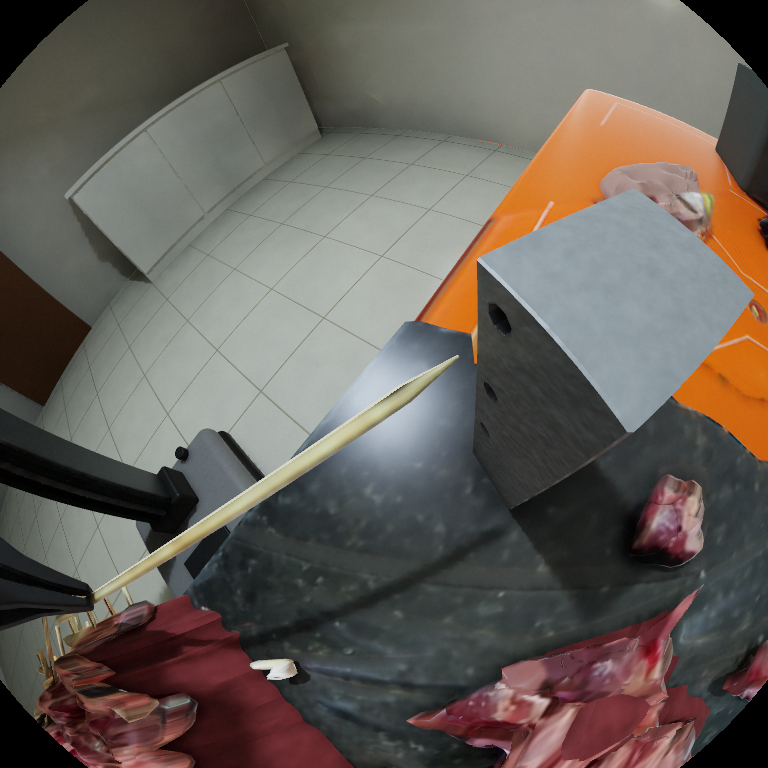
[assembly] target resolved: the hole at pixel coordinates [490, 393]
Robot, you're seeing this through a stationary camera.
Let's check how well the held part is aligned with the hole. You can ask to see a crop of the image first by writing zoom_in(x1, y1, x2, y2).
zoom_in(330, 260, 510, 440)
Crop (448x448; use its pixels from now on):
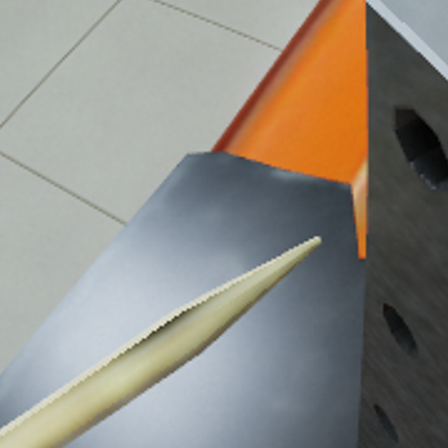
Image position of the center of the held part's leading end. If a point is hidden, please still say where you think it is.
(320, 239)
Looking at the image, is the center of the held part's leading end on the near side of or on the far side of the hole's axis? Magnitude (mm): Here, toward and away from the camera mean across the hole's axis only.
Far side, 4.6 mm
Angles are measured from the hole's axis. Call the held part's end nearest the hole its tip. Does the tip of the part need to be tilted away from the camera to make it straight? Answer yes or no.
yes
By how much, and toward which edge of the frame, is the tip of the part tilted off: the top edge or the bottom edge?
5° toward the top edge
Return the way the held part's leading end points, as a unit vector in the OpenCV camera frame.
[0.82, -0.57, -0.03]
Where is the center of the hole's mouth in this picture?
(400, 331)
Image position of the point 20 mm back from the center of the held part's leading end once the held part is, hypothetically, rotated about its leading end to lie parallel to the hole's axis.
(144, 340)
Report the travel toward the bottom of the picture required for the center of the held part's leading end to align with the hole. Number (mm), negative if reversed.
11.6
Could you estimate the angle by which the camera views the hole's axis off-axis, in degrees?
74°
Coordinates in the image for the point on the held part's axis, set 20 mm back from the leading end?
(153, 355)
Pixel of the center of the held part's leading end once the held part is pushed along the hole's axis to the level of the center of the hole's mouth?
(328, 234)
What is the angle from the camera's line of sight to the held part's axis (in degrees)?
78°
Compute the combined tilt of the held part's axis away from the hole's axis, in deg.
5°
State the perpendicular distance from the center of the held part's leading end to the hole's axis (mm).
12.5 mm
